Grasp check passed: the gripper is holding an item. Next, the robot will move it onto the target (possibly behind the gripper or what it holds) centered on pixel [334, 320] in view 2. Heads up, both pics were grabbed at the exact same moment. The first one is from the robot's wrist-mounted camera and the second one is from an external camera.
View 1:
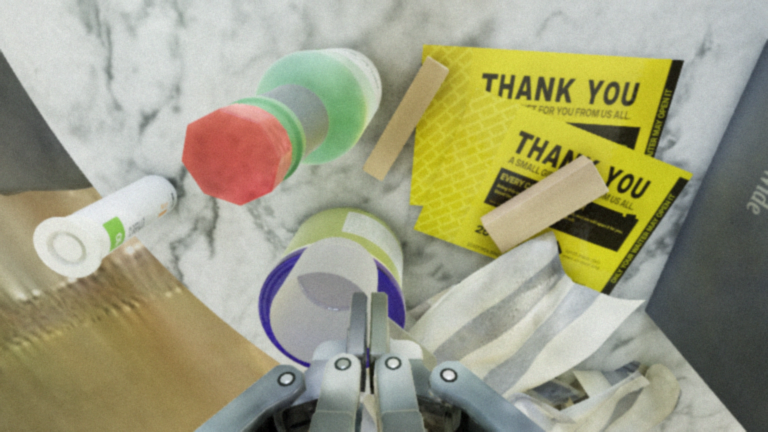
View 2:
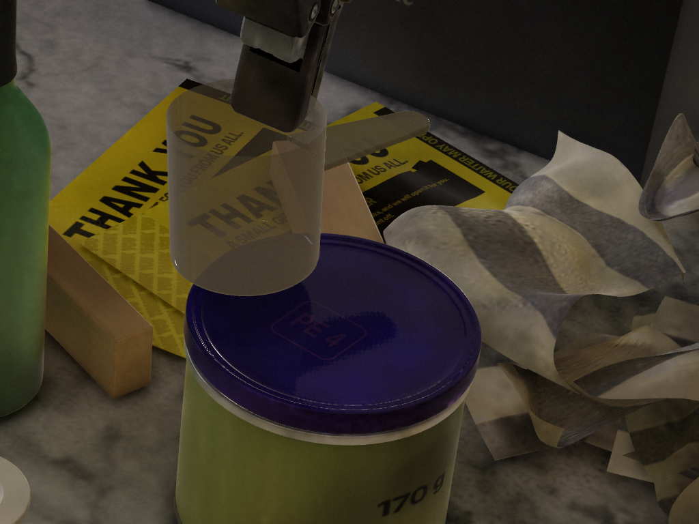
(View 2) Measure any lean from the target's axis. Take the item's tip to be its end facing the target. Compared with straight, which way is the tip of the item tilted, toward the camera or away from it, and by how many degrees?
Toward the camera, 3°
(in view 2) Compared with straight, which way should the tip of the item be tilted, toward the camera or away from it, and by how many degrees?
Away from the camera, 3°
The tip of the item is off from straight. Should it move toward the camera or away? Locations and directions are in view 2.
away
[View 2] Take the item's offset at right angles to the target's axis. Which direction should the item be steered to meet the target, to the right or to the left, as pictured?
It should be steered to the right.
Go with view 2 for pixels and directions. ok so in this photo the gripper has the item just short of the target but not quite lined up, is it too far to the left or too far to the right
too far to the left
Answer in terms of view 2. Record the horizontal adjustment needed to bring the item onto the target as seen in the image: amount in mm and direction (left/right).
28.1 mm right
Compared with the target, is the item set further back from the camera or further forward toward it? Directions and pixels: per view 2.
Further back
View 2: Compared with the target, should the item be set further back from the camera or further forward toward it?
Further forward
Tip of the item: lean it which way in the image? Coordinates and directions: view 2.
Left
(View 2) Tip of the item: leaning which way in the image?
Right
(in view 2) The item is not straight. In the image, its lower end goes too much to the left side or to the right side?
right
